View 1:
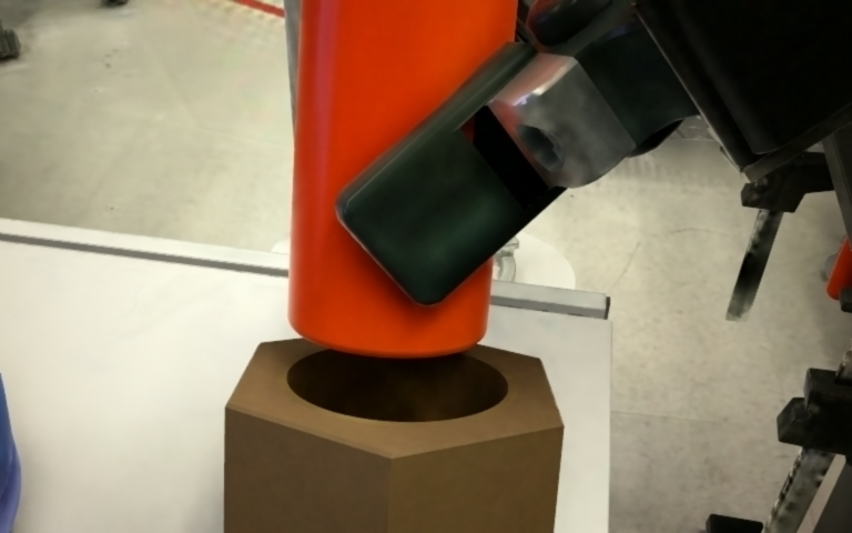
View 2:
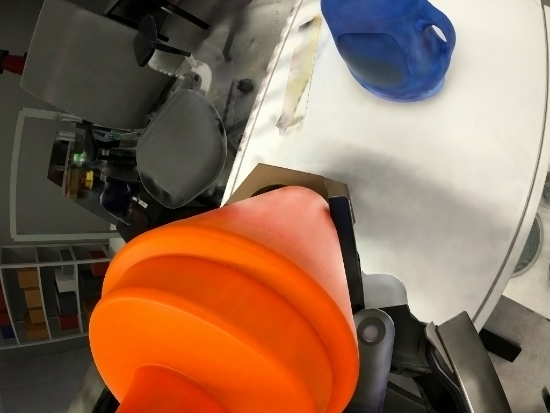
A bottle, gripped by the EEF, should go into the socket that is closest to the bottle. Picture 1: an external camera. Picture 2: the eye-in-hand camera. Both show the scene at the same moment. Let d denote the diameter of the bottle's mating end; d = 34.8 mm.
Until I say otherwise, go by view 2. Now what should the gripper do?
Shift the bottle 8.0 mm left and 0.9 mm down in the image. Then push it straight in.
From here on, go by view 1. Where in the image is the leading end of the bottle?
[387, 327]
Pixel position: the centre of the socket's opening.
[398, 378]
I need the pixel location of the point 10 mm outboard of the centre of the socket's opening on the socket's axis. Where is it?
[401, 321]
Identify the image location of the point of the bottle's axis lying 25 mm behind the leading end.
[397, 186]
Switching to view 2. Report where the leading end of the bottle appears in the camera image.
[294, 226]
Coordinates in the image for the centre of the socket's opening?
[278, 224]
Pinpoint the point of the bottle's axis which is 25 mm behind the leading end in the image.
[285, 240]
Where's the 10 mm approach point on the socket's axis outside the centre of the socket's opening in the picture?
[274, 229]
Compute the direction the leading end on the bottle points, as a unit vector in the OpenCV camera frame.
[0.19, -0.12, 0.97]
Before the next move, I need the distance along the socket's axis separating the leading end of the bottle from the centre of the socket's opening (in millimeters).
6.5
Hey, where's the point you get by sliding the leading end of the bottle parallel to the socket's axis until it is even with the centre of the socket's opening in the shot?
[296, 223]
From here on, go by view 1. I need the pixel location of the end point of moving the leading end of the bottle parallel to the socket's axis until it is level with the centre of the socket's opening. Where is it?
[385, 362]
